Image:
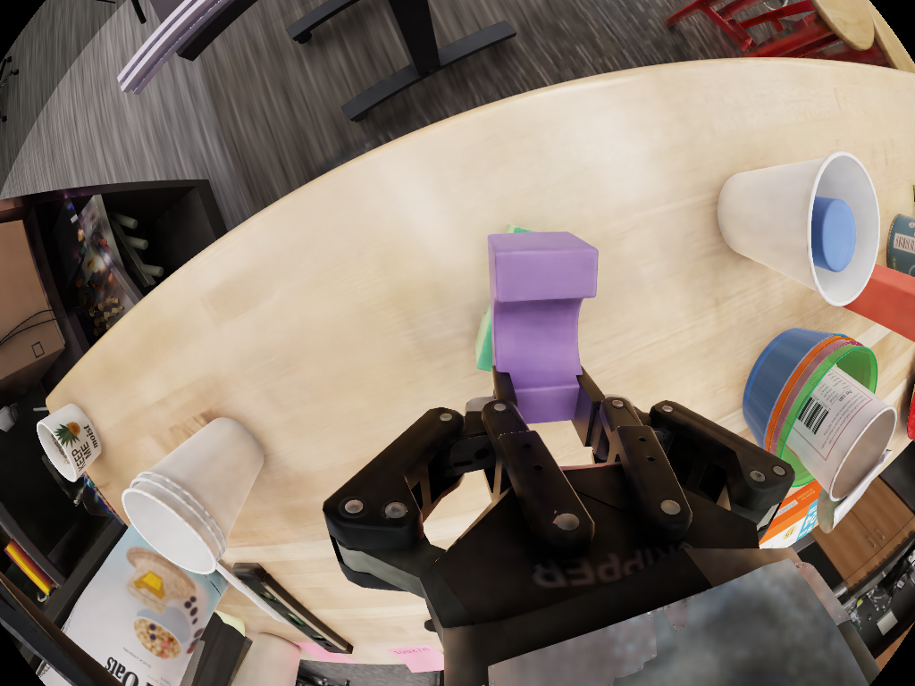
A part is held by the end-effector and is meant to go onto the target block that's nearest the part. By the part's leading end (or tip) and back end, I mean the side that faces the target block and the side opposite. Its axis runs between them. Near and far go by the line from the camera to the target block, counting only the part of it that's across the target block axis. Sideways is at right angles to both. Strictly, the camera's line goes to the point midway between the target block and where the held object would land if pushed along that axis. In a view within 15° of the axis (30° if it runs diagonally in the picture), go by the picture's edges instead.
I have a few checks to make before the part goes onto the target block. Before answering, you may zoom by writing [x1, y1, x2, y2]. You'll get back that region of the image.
[380, 160, 690, 470]
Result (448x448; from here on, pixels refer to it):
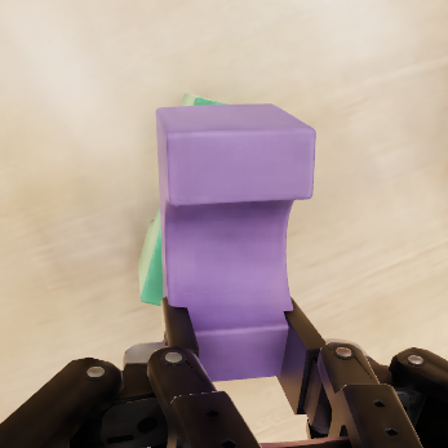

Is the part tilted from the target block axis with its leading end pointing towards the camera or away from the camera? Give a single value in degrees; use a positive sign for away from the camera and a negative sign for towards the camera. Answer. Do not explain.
-5

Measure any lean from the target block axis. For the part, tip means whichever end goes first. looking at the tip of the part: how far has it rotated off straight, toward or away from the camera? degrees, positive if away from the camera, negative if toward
-5°

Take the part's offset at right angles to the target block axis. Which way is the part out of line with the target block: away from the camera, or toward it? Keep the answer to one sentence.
It is out of line toward the camera.

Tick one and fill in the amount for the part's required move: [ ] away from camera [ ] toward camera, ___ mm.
Away from camera, 2.1 mm

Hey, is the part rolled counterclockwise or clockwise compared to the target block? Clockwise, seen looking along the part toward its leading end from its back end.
Counterclockwise

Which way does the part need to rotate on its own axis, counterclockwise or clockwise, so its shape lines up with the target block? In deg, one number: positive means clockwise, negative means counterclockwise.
+17
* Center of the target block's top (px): (218, 217)
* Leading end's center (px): (216, 217)
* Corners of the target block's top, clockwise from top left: (195, 96), (301, 127), (235, 324), (138, 303)
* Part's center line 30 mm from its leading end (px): (235, 256)
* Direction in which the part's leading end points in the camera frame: [0.01, -0.44, 0.90]
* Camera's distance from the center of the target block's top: 18.3 cm
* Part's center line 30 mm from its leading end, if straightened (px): (234, 247)
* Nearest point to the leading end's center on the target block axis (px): (221, 221)
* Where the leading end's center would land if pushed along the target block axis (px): (214, 213)
